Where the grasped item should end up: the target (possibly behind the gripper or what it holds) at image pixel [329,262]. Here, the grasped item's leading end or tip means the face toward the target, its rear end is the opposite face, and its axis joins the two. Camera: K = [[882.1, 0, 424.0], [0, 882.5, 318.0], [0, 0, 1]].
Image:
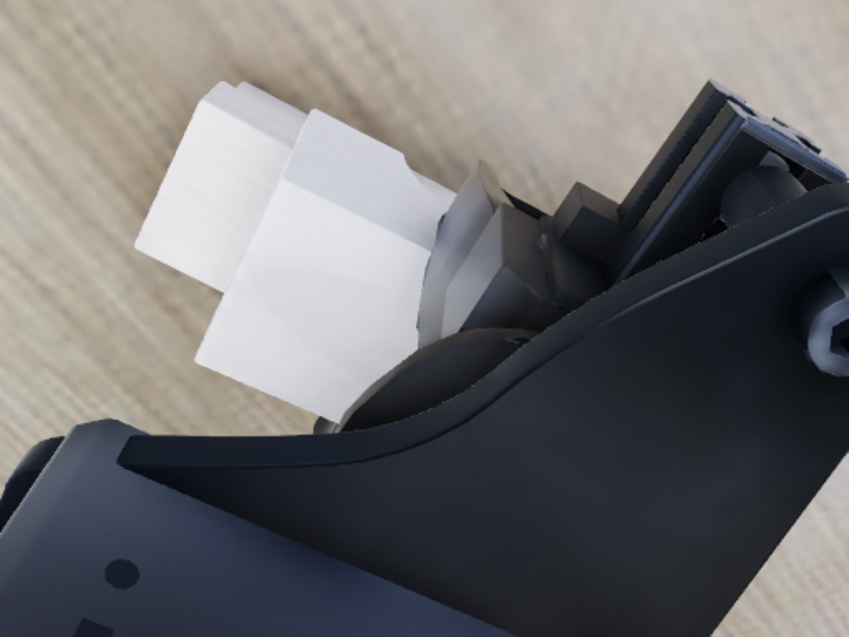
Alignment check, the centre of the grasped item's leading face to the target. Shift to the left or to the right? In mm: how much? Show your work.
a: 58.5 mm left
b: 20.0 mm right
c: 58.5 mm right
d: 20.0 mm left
Leading end at (450, 275), target at (329, 262)
Gap along the axis ≈ 7.5 mm
Pushed straight on, it lands at (449, 257)
Its miss has a component of 118.8 px to the right
Scale that way ≈ 5.94 px/mm
Offset = 118.8 / 5.94 = 20.0 mm
So: d
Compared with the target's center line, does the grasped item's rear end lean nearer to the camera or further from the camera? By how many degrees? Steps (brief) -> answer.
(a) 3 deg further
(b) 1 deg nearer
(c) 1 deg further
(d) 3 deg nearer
Leading end at (450, 275)
10 mm back along its center line: (450, 305)
If it were straight, that would be at (450, 302)
The difference has a component of 3.2 px further from the camera
At about 6.01 px/mm, that's 3.2 / 6.01 = 0.5 mm
Its rear end leans asin(0.5 / 10) = 3° that way, so its leading end points nearer to the camera
So: a
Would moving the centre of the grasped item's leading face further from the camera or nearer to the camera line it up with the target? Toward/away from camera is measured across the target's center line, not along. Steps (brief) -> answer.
Leading end at (450, 275), target at (329, 262)
Gap along the axis ≈ 7.5 mm
Pushed straight on, it lands at (449, 257)
Its miss has a component of 22.2 px nearer to the camera
Scale that way ≈ 5.47 px/mm
Offset = 22.2 / 5.47 = 4.1 mm
So: Further
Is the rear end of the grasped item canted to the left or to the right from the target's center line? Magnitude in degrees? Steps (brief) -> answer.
Leading end at (450, 275)
10 mm back along its center line: (450, 305)
If it were straight, that would be at (450, 302)
The difference has a component of 0.8 px to the right
At about 6.63 px/mm, that's 0.8 / 6.63 = 0.1 mm
Its rear end leans asin(0.1 / 10) = 1° that way, so its leading end points to the left
So: 1 deg right
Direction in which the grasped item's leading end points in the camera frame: [0.01, -0.50, 0.87]
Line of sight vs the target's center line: 24 deg
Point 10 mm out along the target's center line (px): (321, 287)
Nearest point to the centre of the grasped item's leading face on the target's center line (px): (323, 280)
